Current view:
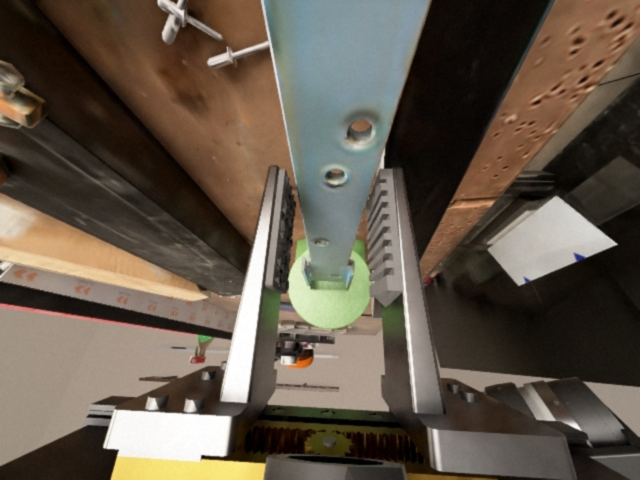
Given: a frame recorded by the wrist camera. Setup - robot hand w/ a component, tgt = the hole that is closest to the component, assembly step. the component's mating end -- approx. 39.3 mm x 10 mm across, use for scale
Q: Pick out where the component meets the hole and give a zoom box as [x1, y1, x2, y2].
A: [240, 180, 380, 320]
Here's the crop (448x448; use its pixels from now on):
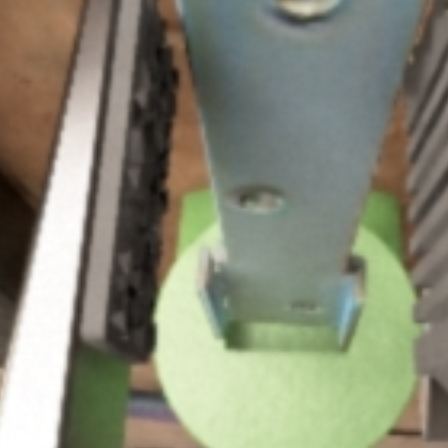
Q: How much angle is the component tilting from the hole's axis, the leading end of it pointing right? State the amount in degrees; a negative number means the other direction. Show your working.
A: Leading end at (283, 328)
50 mm back along its center line: (283, 279)
If it were straight, that would be at (279, 320)
The difference has a component of 4.8 px right
At about 4.42 px/mm, that's 4.8 / 4.42 = 1.1 mm
Its tail end leans asin(1.1 / 50) = 1° that way, so its leading end points left
So: -1
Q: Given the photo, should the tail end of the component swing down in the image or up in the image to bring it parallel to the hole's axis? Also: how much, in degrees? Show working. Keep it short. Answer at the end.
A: Leading end at (283, 328)
50 mm back along its center line: (283, 279)
If it were straight, that would be at (279, 320)
The difference has a component of 41.5 px up in the image
At about 4.46 px/mm, that's 41.5 / 4.46 = 9.3 mm
Its tail end leans asin(9.3 / 50) = 11° that way, so its leading end points down in the image
So: down, 11°
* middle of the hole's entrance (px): (286, 332)
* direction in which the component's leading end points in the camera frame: [0.03, 0.41, 0.91]
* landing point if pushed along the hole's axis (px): (284, 331)
